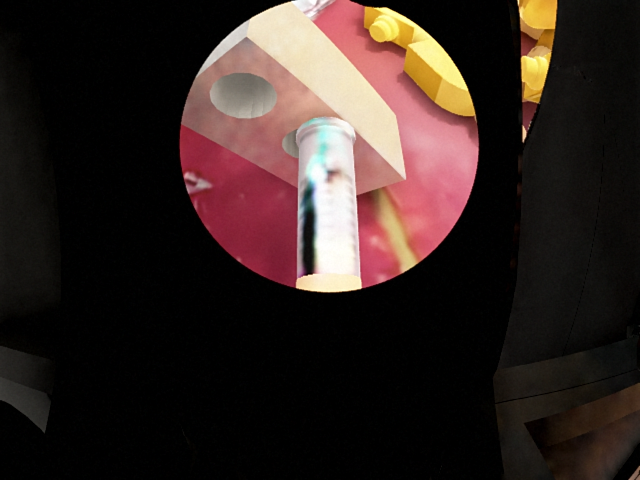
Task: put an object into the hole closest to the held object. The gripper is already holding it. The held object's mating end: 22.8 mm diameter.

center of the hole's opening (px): [310, 144]
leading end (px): [325, 134]
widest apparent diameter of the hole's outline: 57 px
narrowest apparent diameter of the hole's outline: 33 px
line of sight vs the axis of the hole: 54 degrees
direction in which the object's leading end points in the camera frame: [-0.01, -0.94, 0.33]
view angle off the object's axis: 52 degrees
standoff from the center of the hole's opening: 2 mm
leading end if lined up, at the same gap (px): [310, 149]

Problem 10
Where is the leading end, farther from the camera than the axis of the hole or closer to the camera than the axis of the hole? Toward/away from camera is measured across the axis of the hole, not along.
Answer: closer

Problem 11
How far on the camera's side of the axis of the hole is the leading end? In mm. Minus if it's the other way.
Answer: +10
